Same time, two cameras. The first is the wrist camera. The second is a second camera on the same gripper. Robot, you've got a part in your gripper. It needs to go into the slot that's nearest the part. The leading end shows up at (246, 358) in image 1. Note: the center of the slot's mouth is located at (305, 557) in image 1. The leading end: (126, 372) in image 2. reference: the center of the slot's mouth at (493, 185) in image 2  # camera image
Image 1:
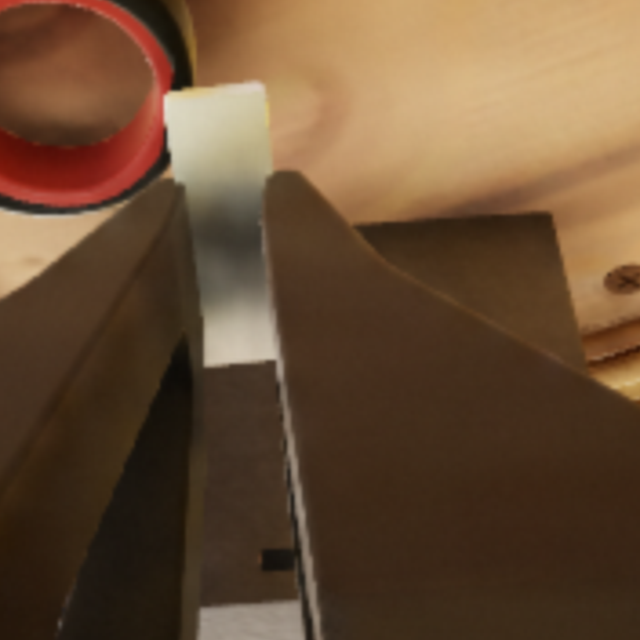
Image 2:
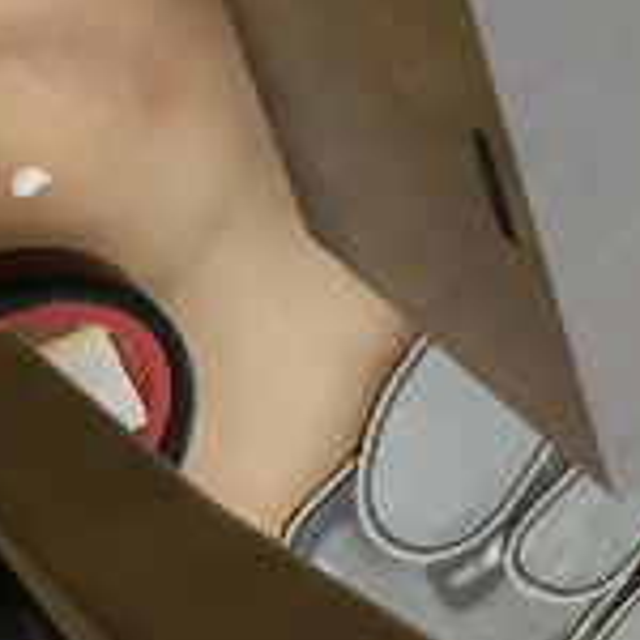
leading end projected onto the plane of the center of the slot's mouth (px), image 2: (449, 193)
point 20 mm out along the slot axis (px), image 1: (299, 465)
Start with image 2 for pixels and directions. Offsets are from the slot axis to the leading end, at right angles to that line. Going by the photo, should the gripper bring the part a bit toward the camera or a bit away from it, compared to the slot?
A bit toward the camera, 8.8 mm.
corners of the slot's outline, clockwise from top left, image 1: (259, 550), (349, 543), (351, 565), (260, 572)
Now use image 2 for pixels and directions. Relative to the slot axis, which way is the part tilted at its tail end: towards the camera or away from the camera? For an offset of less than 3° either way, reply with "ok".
away
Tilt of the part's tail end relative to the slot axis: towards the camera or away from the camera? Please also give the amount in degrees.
12.0° away
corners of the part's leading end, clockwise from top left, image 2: (102, 319), (145, 411), (149, 424), (105, 332)
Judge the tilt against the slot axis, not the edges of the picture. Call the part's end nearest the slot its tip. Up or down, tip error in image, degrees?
Down 6.3°
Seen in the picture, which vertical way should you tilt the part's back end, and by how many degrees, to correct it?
Down, 6.3°
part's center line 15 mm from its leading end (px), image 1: (230, 233)
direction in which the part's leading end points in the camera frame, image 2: [0.92, -0.39, -0.05]
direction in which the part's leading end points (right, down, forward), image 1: [0.08, 0.81, 0.58]
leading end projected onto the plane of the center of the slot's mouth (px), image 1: (261, 493)
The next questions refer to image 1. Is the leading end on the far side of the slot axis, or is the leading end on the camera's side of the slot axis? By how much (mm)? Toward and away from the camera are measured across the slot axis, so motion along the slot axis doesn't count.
7.9 mm to the far side
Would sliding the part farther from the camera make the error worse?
Yes
